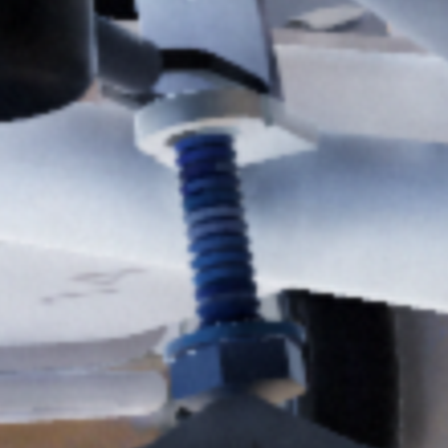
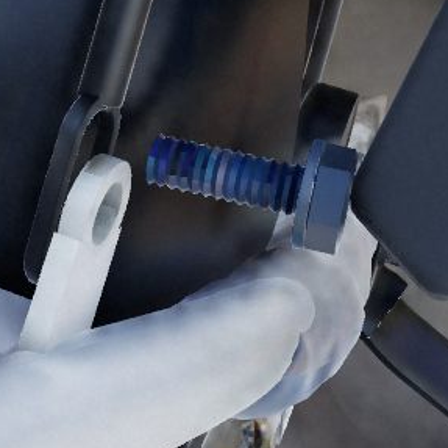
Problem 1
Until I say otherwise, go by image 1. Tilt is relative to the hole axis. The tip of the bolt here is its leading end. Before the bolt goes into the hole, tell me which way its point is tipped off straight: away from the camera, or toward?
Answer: Away
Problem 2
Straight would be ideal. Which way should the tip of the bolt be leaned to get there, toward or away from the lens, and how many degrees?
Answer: Toward the lens, 4°
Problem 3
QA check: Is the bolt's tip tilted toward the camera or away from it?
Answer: The tip is tilted 4° away from the camera.
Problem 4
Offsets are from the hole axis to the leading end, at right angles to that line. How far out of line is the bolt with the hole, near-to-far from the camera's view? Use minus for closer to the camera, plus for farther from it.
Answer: -7.4 mm
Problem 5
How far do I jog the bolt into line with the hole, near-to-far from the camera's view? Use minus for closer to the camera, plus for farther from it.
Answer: +7.4 mm
